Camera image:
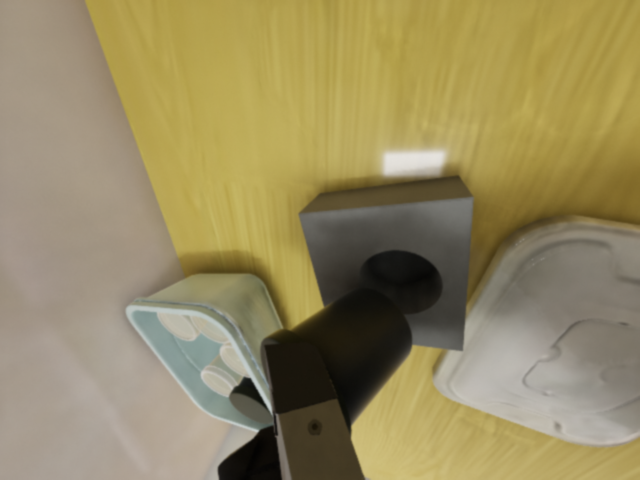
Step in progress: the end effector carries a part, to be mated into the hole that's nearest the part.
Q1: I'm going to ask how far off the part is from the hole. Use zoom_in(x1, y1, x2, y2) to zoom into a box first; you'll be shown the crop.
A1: zoom_in(280, 240, 520, 480)
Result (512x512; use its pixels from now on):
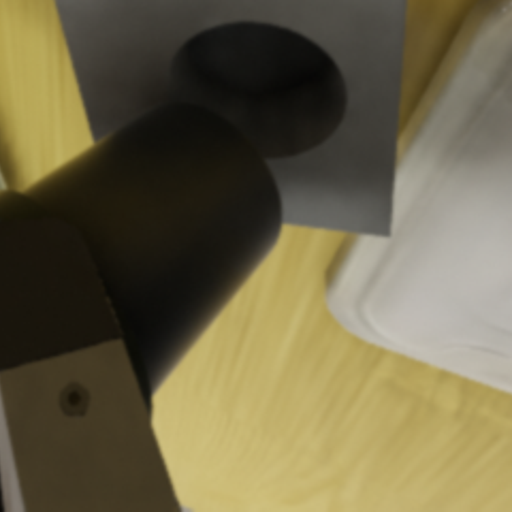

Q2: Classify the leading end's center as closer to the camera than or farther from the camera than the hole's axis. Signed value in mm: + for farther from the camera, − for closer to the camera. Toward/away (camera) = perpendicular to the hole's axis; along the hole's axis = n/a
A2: +21.7

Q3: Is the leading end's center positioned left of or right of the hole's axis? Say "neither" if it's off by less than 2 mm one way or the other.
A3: left

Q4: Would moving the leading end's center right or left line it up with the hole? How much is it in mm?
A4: right, 11.6 mm

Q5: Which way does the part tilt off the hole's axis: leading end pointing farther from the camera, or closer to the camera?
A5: farther

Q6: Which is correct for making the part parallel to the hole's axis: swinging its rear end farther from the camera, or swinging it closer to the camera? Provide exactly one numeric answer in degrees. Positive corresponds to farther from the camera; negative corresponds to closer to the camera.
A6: +7

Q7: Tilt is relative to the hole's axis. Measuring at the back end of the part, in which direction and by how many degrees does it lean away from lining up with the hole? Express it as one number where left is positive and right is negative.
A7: +27°

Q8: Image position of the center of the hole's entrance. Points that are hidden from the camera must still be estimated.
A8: (251, 95)

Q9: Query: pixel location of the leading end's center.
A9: (204, 176)

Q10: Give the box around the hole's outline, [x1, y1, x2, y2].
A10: [166, 22, 347, 158]

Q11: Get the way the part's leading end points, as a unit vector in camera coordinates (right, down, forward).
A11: [0.73, -0.27, 0.63]

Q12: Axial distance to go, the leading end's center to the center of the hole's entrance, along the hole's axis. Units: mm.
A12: 19.1 mm

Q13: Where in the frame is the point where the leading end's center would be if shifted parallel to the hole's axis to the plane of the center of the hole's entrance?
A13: (210, 136)

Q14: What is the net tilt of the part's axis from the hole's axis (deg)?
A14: 28°
